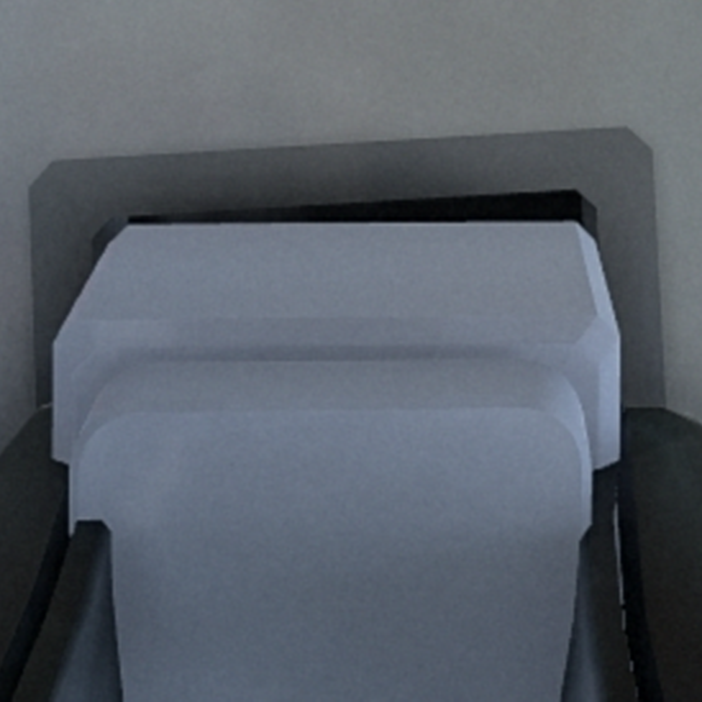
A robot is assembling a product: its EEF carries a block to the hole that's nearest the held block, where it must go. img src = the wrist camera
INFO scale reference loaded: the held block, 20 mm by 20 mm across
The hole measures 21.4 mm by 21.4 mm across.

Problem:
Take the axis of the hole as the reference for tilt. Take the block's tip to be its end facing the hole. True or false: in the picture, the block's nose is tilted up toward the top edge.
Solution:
True

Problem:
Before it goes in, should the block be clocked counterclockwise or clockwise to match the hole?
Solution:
counterclockwise

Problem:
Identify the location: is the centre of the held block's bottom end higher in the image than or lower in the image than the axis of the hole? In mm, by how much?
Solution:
higher, 0.3 mm

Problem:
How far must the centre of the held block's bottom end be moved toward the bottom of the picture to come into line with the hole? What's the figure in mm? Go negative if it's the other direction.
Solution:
0.3

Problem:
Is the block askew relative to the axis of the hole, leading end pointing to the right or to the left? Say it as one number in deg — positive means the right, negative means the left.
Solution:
0

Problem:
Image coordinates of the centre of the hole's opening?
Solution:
(356, 459)

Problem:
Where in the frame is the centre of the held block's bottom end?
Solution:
(351, 462)

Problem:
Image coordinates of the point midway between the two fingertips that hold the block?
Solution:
(345, 554)

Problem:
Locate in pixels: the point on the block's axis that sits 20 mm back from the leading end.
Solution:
(331, 651)

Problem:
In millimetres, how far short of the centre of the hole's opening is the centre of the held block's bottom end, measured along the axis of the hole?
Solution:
Can't tell exactly when looking along the axis: about 0 to 12 mm. A side view would settle it.

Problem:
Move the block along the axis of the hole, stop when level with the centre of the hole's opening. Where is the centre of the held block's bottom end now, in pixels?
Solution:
(353, 452)

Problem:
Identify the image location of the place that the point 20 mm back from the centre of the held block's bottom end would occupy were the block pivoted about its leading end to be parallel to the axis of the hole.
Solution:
(332, 600)

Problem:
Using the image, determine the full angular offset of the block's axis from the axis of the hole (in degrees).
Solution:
5 deg
